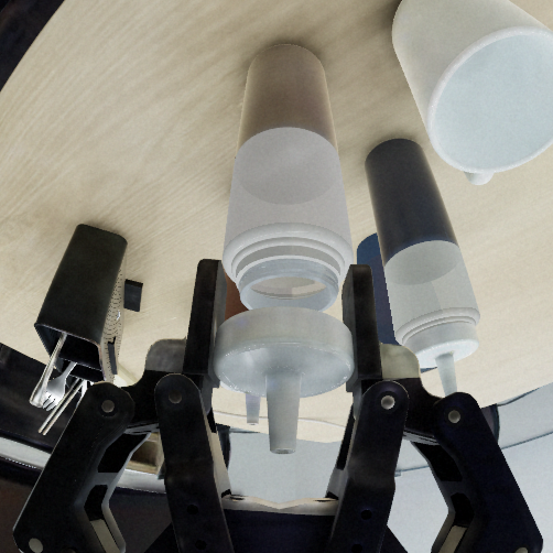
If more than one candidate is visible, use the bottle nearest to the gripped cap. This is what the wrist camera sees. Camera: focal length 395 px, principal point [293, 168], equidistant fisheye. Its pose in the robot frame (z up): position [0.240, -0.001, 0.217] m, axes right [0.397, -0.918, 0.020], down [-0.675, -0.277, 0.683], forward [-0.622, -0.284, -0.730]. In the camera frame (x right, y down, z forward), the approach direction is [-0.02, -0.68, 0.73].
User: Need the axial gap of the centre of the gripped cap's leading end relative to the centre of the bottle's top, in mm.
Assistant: 21.6 mm
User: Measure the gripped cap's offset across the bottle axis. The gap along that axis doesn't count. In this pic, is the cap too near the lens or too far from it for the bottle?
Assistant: Too near
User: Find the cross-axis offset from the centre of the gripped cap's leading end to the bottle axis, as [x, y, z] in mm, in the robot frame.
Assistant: [-10.6, -6.3, 0.0]
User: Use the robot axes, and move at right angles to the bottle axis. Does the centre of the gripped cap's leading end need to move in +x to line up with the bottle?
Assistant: no
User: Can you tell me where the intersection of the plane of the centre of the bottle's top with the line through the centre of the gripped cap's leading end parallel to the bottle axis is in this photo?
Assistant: [283, 281]
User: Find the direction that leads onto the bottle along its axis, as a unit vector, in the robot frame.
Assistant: [0.00, 0.00, -1.00]
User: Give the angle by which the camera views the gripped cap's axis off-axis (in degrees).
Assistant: 60.5°
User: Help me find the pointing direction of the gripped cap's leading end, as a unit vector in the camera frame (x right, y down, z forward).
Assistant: [-0.01, -0.58, 0.82]
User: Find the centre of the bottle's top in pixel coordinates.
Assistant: [288, 299]
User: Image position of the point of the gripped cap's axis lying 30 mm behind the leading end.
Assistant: [282, 439]
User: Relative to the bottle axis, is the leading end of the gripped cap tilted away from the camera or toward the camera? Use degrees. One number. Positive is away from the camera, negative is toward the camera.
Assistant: 8.0
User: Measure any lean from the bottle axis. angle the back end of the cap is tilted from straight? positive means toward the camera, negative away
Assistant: +8.0°
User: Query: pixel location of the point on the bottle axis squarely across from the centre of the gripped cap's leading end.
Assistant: [289, 356]
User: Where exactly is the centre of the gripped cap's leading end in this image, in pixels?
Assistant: [283, 343]
